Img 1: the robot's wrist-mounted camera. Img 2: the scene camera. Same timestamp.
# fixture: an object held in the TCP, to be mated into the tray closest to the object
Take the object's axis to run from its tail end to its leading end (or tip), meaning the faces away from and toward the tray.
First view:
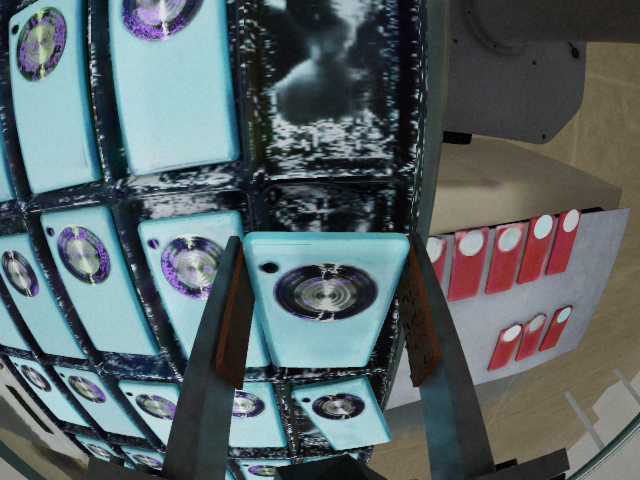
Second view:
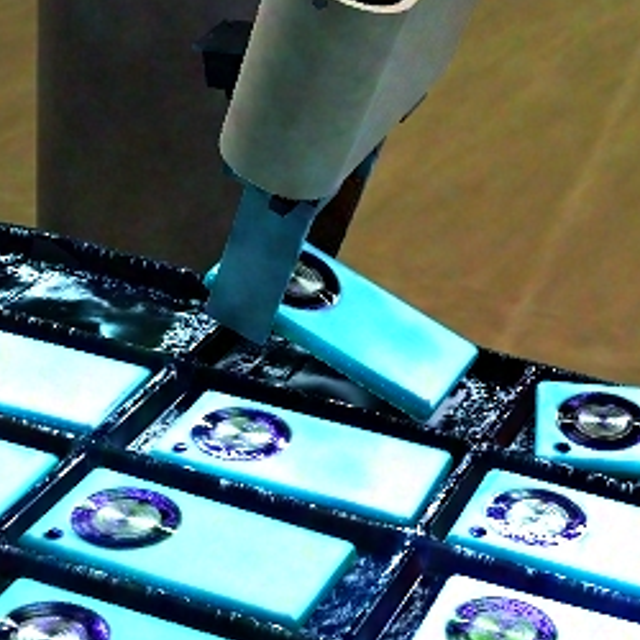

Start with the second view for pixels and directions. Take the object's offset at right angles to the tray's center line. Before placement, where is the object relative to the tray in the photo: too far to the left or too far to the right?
It's too far to the left.
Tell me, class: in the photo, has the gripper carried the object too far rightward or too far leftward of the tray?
It has carried it too far leftward.
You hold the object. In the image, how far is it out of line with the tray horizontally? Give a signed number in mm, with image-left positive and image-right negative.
+10.2 mm
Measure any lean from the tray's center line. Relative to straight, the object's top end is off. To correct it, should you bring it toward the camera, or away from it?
away
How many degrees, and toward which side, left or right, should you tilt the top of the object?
16 degrees, left
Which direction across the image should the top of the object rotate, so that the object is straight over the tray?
Left
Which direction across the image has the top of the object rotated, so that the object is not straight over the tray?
Right
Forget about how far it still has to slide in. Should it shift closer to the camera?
No
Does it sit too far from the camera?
No.
